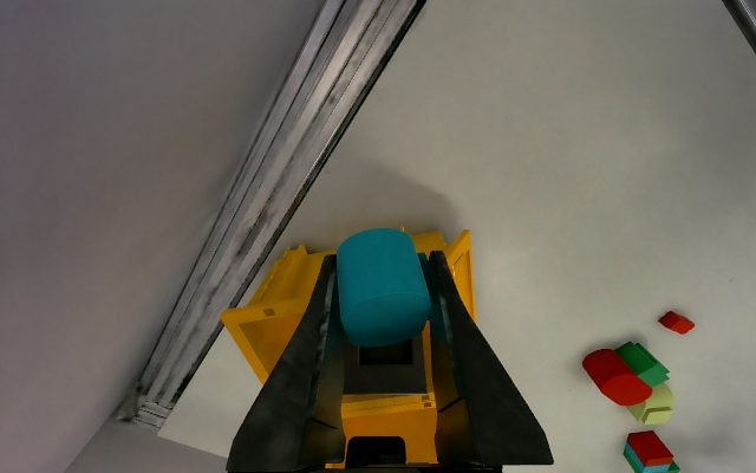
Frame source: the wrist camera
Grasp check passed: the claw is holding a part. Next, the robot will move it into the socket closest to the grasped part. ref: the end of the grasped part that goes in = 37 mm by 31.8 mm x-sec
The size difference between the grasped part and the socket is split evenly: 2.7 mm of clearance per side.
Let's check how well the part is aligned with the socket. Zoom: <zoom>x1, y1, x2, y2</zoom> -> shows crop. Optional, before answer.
<zoom>280, 200, 490, 410</zoom>
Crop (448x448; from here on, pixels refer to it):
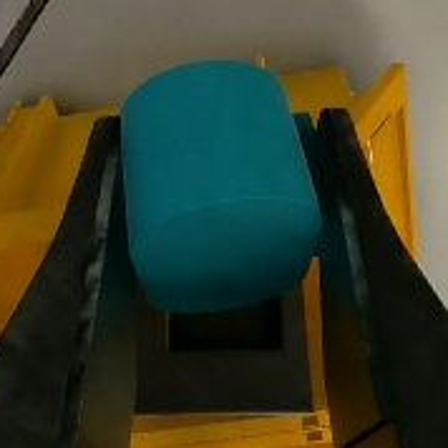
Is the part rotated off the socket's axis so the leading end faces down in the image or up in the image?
Down
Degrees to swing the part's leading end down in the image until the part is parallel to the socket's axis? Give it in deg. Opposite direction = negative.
-6
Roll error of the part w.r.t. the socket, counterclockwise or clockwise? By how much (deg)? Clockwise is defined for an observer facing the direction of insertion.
Counterclockwise, 9°
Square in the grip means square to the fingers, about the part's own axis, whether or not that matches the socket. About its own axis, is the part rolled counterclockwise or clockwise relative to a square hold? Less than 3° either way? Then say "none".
Counterclockwise
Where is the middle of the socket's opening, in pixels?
x=223, y=295
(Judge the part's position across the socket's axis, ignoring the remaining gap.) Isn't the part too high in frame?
No
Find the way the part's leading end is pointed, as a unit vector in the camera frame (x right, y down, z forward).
[0.03, 0.60, 0.80]
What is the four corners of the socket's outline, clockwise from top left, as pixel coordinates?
x=167, y=245, x=277, y=243, x=284, y=348, x=165, y=350
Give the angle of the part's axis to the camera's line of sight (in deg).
21°
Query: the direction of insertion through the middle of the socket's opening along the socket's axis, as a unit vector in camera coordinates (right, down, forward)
[0.04, 0.52, 0.85]
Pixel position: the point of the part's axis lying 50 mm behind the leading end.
x=214, y=161
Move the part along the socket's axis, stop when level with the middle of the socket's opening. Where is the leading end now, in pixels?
x=223, y=300
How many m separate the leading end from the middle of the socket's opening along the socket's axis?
Can't tell exactly when looking along the axis: probably 0.052 to 0.076 m. A side view would settle it.
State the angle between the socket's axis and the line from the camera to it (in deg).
11°
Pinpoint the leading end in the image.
x=218, y=251
